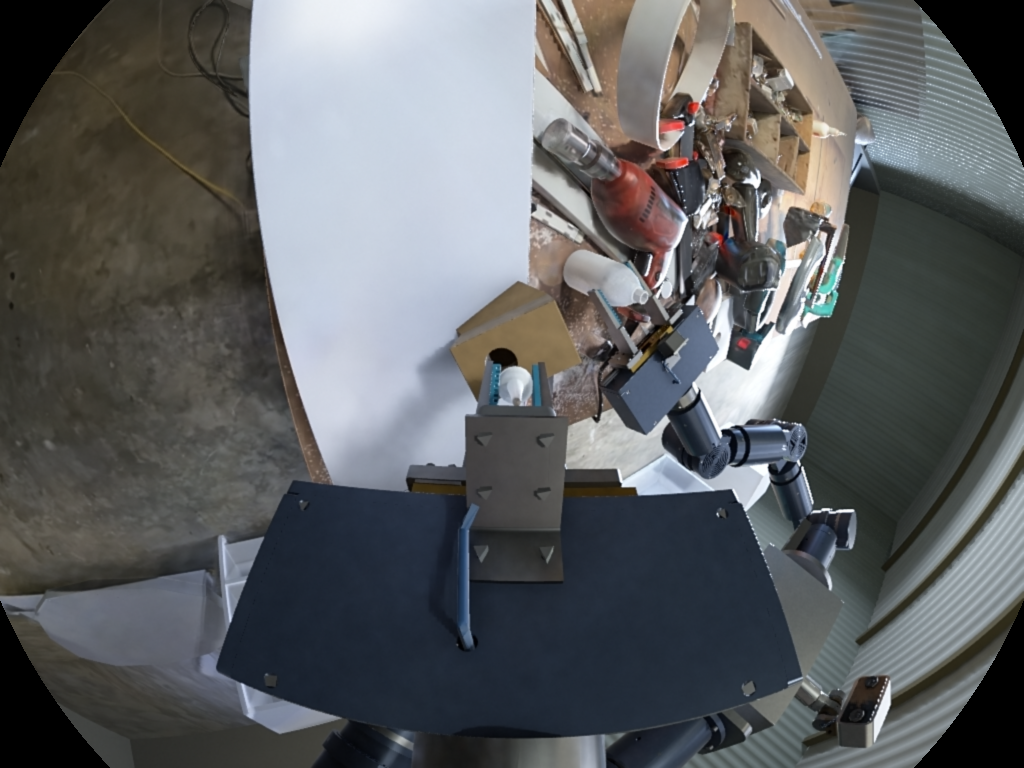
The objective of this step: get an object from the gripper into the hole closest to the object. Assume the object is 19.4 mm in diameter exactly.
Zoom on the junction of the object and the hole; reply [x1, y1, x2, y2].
[430, 330, 600, 500]
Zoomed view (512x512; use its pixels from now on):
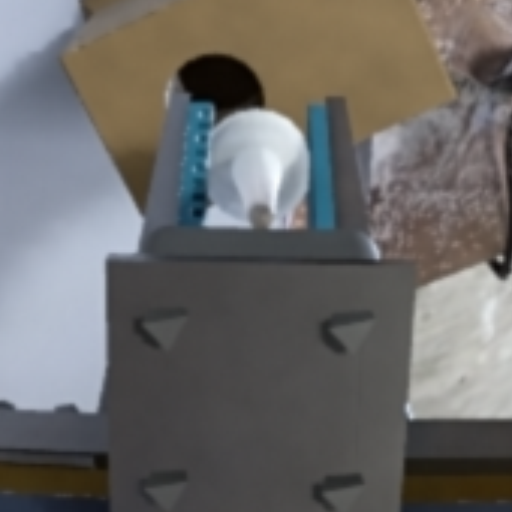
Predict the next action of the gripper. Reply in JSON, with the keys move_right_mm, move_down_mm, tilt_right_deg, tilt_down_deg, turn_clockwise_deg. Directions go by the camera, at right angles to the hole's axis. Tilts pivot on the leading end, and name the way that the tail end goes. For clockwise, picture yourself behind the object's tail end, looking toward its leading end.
{"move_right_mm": -8.7, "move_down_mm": -3.1, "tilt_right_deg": -1, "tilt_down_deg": 12, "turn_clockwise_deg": 0}
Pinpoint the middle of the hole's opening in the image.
(215, 101)
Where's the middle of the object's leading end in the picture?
(255, 162)
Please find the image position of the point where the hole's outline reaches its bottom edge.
(215, 149)
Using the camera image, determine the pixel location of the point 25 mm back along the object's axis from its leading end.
(257, 177)
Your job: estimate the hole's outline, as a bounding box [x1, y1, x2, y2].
[166, 53, 264, 148]
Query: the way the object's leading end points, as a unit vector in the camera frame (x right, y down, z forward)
[0.00, -0.10, 1.00]
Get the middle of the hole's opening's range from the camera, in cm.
24.4 cm
